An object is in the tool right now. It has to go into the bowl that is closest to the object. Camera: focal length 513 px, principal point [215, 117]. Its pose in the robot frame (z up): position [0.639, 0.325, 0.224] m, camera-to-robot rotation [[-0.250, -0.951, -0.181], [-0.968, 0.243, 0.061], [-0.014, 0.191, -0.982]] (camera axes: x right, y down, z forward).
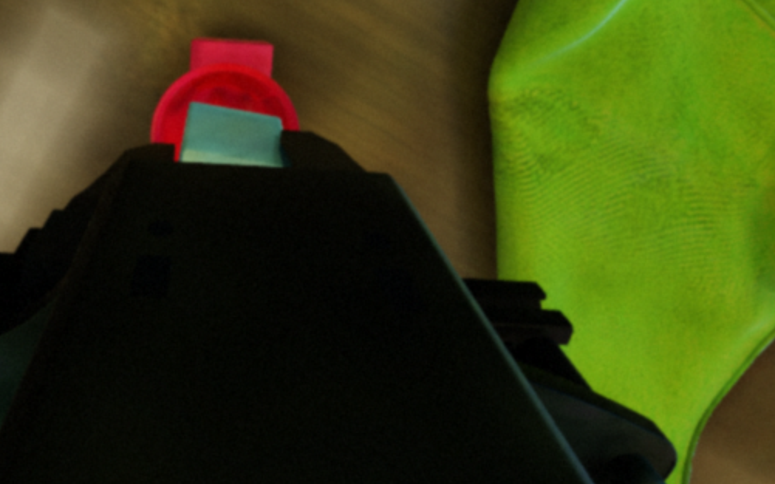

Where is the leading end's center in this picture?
[226, 147]

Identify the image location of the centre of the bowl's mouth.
[225, 137]

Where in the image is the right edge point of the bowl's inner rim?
[292, 137]

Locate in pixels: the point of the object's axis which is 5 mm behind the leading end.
[226, 158]

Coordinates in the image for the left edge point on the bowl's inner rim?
[158, 137]

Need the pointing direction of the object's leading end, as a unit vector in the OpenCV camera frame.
[0.02, -0.46, 0.89]

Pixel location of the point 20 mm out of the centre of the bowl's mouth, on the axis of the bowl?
[225, 154]

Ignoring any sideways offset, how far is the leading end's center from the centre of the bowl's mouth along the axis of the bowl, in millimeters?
Unclear when looking along the axis: about 24 to 42 mm. A side view would help.

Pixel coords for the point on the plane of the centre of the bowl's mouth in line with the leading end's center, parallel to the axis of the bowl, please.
[225, 124]

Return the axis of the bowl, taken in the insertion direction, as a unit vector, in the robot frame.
[0.00, 0.00, -1.00]

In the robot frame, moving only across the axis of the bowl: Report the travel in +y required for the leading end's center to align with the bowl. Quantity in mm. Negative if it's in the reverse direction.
1.2

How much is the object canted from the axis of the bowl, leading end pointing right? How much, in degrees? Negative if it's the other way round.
0

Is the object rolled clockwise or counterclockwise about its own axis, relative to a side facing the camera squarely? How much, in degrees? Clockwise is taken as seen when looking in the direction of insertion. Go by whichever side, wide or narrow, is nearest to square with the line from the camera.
Clockwise, 12°

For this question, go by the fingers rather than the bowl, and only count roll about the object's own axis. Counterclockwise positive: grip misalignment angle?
-8°

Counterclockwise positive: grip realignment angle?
+8°

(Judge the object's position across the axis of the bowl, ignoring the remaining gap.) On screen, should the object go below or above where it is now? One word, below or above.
below

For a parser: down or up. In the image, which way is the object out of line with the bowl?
up

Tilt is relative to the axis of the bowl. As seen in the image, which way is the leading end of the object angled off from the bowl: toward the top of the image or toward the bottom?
top

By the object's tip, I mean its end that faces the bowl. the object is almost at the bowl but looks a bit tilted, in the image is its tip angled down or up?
its tip is angled up.

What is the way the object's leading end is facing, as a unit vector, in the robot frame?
[0.28, -0.08, -0.96]
